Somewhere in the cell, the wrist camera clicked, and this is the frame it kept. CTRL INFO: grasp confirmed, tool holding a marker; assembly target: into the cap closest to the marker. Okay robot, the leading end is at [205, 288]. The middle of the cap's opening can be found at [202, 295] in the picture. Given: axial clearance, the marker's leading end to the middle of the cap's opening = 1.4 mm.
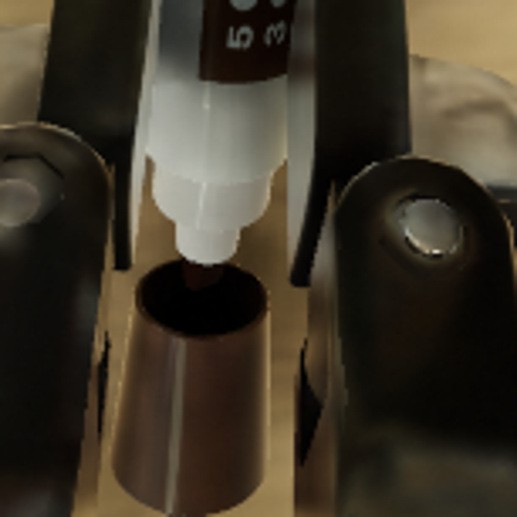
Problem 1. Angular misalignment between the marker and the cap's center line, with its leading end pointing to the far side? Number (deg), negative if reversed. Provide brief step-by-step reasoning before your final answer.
Leading end at [205, 288]
30 mm back along its center line: [226, 60]
If it were straight, that would be at [225, 46]
The difference has a component of 12.8 px to the near side
At about 4.29 px/mm, that's 12.8 / 4.29 = 3.0 mm
Its rear end leans asin(3.0 / 30) = 6° that way, so its leading end points to the far side
Answer: +6
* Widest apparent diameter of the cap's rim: 124 px
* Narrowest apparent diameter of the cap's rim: 75 px
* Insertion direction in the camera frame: [-0.08, 0.93, 0.37]
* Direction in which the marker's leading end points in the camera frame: [-0.09, 0.88, 0.46]
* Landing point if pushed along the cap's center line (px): [204, 298]
